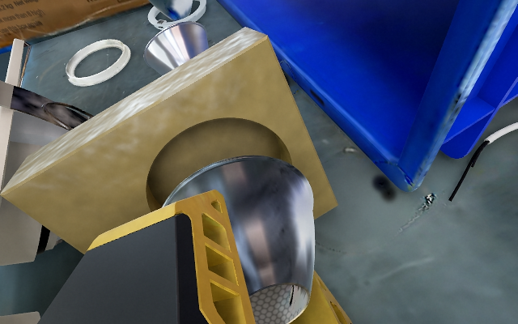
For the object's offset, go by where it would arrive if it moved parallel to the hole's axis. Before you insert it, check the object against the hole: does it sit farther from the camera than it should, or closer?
Farther
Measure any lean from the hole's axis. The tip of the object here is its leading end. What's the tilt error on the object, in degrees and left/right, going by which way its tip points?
2° right
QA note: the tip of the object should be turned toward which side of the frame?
Left
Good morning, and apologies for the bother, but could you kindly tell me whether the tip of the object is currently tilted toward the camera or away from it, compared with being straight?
Toward
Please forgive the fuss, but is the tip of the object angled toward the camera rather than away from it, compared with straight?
Yes
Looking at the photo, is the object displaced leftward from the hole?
No
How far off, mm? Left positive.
-0.8 mm
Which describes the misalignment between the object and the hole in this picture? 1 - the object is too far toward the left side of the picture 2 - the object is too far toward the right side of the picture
2
